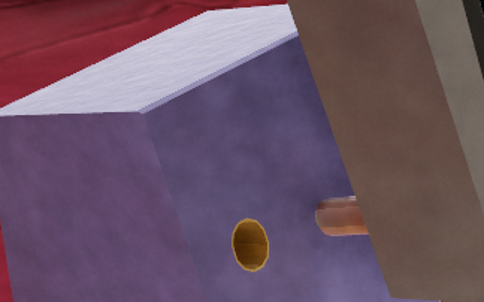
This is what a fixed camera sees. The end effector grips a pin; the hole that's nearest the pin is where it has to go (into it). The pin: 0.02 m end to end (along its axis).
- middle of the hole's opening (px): (250, 245)
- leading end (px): (324, 217)
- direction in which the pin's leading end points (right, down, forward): [-0.72, 0.08, 0.68]
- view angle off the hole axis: 41°
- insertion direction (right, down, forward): [-0.76, 0.00, 0.65]
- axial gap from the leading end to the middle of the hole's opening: 2 mm
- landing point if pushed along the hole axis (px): (309, 217)
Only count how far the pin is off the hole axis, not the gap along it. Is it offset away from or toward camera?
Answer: Away
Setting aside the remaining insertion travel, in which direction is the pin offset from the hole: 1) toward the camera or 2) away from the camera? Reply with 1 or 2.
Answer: 2
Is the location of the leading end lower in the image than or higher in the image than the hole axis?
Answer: higher
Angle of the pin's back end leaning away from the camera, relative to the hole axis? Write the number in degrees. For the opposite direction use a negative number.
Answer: -3
